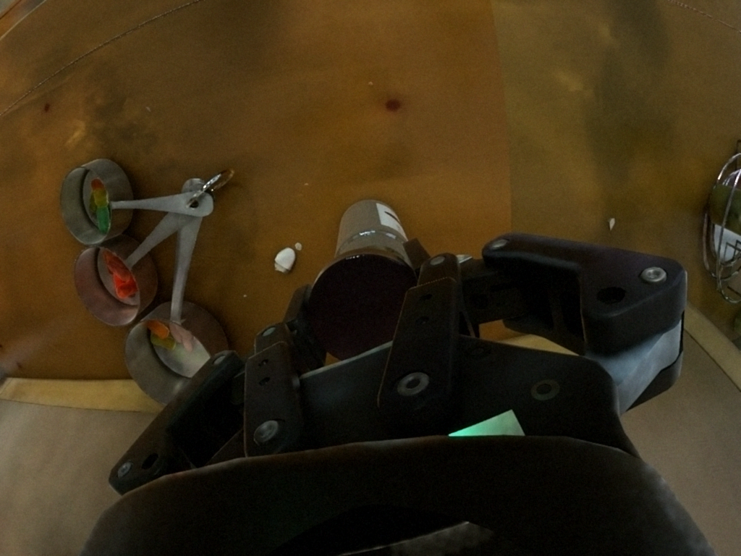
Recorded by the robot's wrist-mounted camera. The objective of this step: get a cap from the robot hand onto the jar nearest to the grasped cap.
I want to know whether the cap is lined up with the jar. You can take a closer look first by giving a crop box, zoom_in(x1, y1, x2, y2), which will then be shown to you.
zoom_in(250, 160, 440, 350)
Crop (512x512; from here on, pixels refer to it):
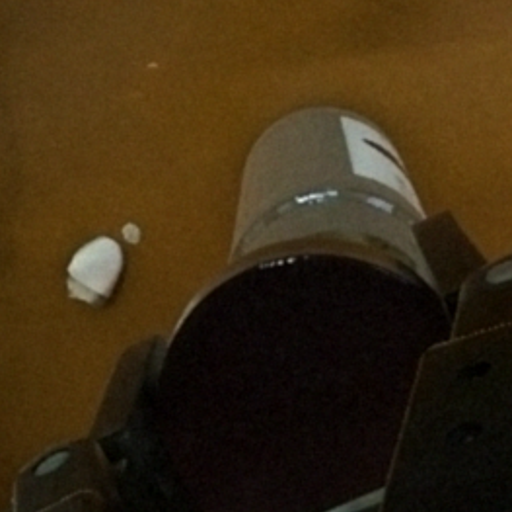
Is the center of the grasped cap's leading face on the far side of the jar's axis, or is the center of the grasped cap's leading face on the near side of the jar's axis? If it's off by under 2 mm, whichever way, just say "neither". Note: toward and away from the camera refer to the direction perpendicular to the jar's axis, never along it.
Near side
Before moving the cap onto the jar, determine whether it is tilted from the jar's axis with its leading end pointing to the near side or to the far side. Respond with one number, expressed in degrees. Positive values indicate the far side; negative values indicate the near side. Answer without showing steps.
+9
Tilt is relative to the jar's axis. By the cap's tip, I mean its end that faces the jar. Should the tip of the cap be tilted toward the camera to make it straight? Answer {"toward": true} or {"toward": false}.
{"toward": true}
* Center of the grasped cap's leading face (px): (317, 386)
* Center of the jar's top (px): (339, 322)
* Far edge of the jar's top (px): (346, 417)
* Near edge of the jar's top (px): (330, 217)
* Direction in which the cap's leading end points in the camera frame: [-0.01, -0.27, 0.96]
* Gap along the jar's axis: 30 mm
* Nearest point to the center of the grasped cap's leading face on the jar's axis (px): (349, 407)
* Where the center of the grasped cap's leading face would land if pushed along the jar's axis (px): (312, 304)
